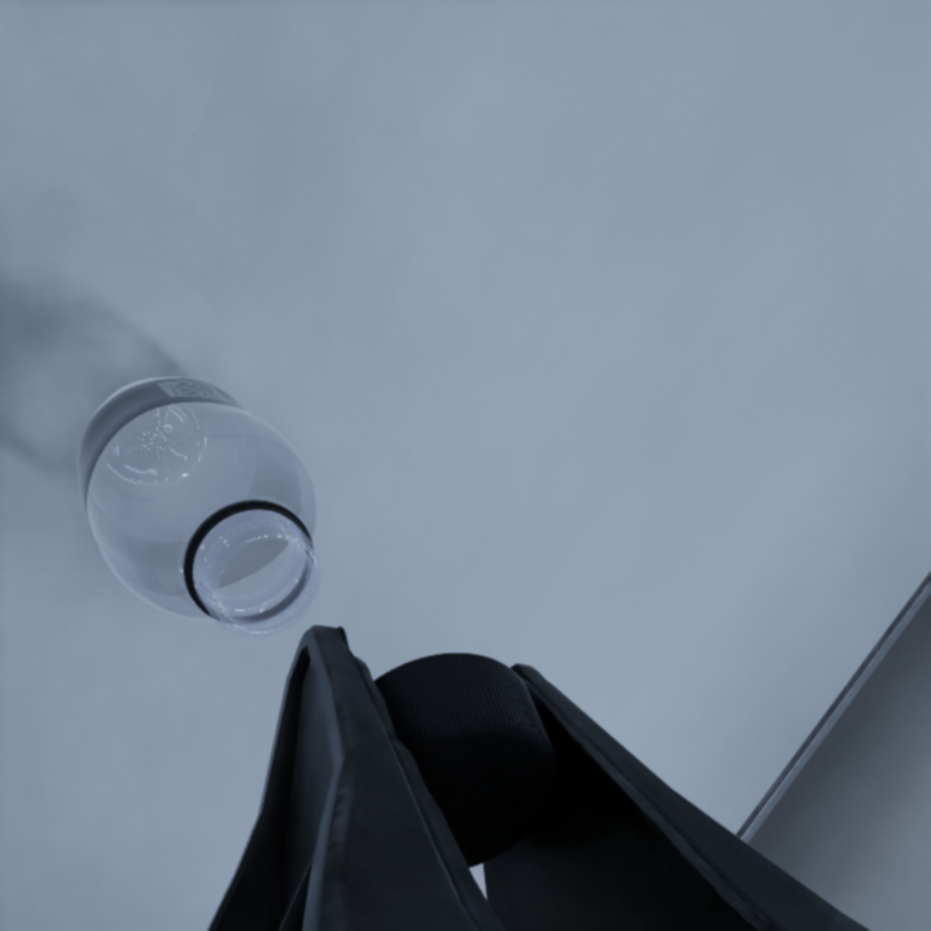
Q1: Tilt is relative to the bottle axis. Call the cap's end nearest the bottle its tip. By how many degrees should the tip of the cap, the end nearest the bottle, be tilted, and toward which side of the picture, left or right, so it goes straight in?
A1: 13° to the left

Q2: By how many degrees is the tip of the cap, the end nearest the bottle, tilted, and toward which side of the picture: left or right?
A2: 13° to the right

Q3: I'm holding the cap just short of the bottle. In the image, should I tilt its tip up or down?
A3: Down

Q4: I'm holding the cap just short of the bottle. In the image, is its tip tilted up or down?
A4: Up

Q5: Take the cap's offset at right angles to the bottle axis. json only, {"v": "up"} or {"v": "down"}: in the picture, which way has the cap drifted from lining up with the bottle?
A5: {"v": "up"}

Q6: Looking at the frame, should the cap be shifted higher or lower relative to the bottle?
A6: Lower

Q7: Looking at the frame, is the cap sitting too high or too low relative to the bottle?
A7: Too high

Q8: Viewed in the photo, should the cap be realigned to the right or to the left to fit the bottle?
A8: Left

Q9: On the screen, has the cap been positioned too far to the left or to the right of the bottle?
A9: It has been positioned too far to the right.

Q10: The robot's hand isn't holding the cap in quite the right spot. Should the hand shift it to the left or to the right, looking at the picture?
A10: It should shift it to the left.
